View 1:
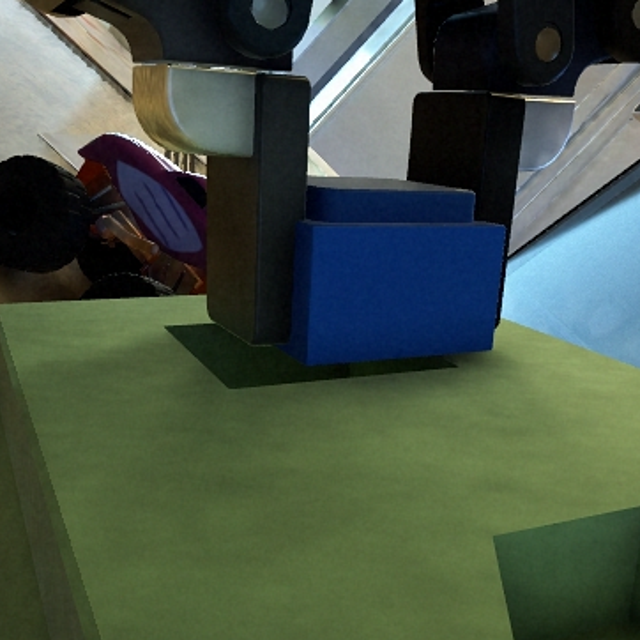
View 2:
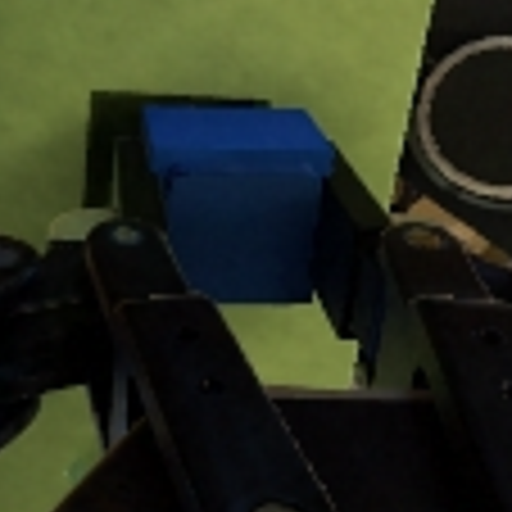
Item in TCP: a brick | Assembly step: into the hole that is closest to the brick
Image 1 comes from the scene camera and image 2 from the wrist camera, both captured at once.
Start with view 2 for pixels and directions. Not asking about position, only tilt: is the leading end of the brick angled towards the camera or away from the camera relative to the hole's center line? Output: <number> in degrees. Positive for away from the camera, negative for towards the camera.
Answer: 0

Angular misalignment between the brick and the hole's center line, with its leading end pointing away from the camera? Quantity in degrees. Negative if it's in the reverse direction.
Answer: 0

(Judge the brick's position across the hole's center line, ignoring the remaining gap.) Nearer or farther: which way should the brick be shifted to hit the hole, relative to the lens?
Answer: Nearer

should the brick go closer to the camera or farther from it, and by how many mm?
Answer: closer to the camera, 3 mm

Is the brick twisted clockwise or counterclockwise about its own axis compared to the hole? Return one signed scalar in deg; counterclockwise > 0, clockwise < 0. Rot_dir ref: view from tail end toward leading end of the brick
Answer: 2

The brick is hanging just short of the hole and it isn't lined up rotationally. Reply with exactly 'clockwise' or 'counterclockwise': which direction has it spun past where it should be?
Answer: counterclockwise

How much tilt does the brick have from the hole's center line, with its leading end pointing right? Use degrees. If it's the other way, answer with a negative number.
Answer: -1

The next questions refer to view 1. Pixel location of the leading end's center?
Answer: (352, 332)

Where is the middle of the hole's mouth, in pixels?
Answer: (302, 345)

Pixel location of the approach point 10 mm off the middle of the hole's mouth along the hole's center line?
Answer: (304, 283)

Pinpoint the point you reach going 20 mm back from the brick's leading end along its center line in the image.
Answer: (360, 207)

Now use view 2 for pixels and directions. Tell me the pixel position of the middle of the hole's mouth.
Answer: (172, 177)

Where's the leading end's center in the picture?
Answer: (217, 181)

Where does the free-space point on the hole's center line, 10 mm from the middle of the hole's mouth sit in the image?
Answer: (177, 199)

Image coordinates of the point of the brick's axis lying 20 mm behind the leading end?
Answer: (235, 230)

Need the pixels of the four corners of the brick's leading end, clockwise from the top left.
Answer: (142, 105), (306, 108), (287, 251), (134, 249)

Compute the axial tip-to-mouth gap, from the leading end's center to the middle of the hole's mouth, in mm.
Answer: 1 mm

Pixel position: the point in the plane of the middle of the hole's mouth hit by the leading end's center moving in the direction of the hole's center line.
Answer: (216, 178)

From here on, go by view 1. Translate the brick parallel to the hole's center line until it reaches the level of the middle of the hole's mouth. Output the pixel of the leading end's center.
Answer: (352, 340)
